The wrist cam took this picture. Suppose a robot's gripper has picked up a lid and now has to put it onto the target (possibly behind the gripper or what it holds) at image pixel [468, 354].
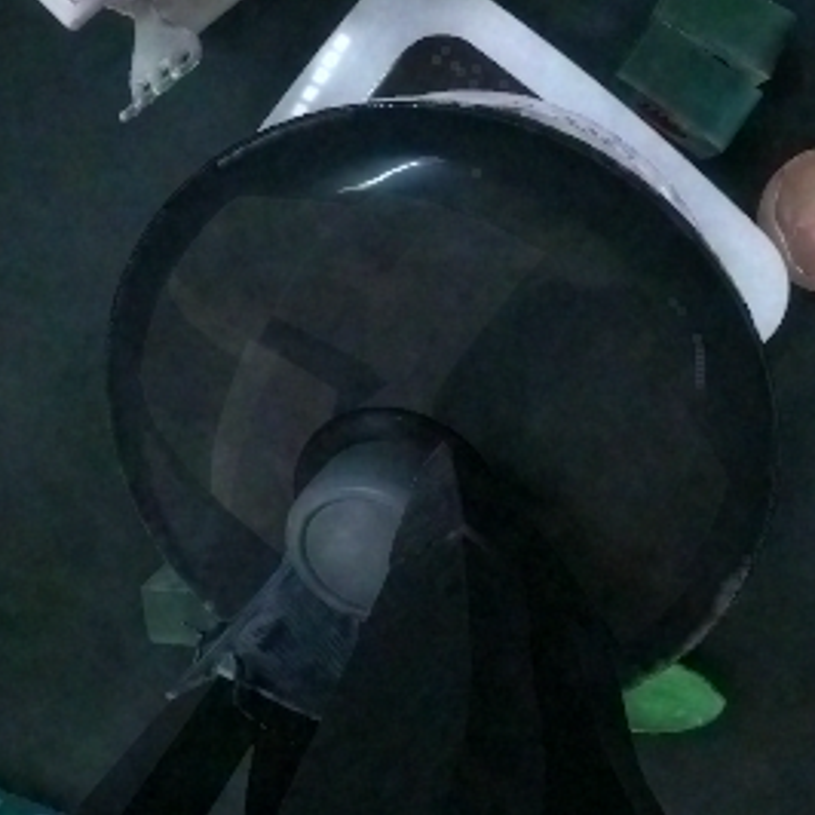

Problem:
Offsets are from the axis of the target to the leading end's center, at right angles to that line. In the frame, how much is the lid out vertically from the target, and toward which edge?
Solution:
8.8 mm, toward the bottom edge

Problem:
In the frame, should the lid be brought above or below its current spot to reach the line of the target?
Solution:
Above

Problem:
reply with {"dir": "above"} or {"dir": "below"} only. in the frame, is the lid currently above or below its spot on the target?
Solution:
{"dir": "below"}

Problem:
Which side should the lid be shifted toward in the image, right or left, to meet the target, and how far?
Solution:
Right, 2.8 mm

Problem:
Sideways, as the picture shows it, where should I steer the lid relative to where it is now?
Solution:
Further right

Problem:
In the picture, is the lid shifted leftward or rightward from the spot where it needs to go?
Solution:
It's shifted leftward.

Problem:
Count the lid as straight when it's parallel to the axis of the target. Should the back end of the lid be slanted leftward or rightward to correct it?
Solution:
It should be slanted rightward.

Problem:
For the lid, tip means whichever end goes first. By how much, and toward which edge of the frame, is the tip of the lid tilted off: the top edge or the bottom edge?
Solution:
13.9° toward the top edge
